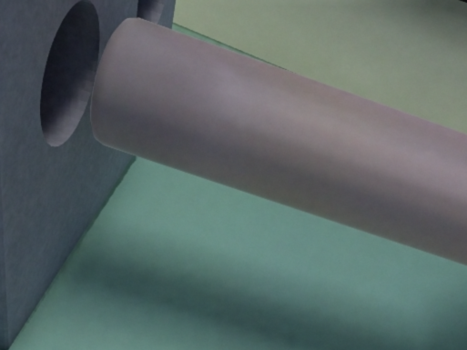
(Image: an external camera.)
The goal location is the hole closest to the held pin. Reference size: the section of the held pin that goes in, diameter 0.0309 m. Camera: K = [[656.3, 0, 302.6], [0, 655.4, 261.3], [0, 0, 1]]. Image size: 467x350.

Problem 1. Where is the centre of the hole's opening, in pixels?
(72, 75)
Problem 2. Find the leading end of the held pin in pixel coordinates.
(110, 79)
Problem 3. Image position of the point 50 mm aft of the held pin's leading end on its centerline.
(310, 147)
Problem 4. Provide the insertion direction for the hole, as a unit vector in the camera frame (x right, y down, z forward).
[-0.95, -0.29, -0.07]
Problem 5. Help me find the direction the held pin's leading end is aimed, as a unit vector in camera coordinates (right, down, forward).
[-0.95, -0.31, -0.09]
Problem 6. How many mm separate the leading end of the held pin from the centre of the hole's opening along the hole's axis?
7.5 mm
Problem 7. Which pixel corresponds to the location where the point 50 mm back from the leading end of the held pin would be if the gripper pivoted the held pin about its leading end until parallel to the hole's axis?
(312, 144)
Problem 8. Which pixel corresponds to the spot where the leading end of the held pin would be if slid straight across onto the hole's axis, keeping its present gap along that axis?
(103, 85)
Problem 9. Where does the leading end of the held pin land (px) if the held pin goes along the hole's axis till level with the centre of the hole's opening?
(79, 69)
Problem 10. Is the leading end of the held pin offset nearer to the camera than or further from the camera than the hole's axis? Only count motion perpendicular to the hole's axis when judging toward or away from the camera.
Further
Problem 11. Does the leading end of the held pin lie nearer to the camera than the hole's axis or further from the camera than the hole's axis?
Further
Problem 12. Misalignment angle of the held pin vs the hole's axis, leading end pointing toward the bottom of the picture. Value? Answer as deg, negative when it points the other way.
-1
